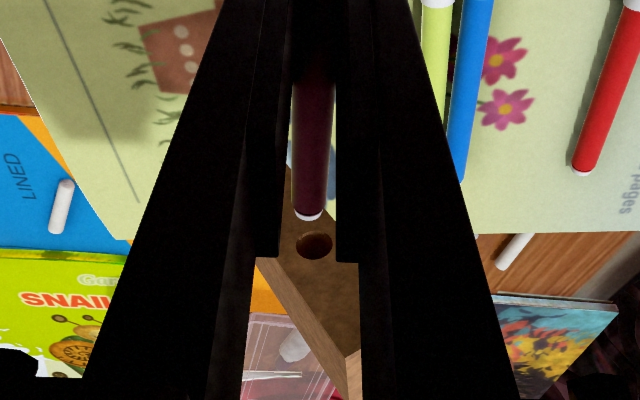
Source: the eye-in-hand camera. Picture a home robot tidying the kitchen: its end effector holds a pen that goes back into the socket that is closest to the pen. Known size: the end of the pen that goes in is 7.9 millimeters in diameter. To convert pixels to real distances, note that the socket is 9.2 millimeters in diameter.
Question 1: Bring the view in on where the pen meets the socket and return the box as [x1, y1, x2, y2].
[220, 100, 410, 290]
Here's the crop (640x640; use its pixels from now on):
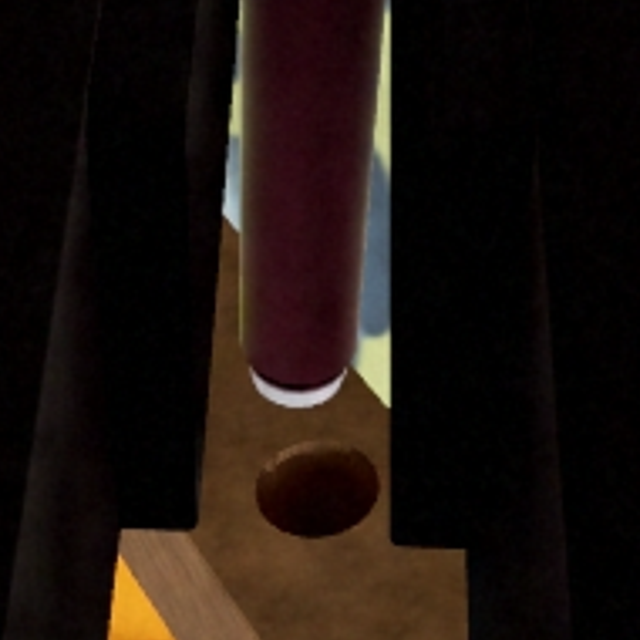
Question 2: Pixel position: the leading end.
(296, 382)
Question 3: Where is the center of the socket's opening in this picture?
(317, 488)
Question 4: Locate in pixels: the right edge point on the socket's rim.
(379, 479)
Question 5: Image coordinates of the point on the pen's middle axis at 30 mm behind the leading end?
(310, 61)
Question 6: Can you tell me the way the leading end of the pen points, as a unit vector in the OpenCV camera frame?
[-0.04, 0.63, 0.78]
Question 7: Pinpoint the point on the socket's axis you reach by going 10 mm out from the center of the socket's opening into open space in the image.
(305, 397)
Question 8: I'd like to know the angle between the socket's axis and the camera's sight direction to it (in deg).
39.4°
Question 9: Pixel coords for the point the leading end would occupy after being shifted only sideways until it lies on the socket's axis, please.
(303, 380)
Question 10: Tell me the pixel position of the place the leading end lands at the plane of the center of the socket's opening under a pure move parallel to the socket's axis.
(311, 489)
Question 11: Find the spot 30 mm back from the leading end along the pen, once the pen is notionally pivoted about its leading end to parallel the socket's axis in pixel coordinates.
(249, 32)
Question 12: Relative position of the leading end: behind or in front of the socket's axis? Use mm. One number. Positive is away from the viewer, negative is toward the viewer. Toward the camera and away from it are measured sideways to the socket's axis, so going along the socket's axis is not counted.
-0.1
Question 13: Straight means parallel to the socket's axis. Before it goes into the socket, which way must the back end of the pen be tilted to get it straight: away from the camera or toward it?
The back end must be tilted 5.7° away from the camera.
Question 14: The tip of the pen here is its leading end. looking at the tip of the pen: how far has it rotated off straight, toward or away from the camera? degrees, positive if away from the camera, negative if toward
+5.7°
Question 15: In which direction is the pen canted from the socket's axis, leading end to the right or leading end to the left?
left
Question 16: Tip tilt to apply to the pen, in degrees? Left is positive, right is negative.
-6.2°
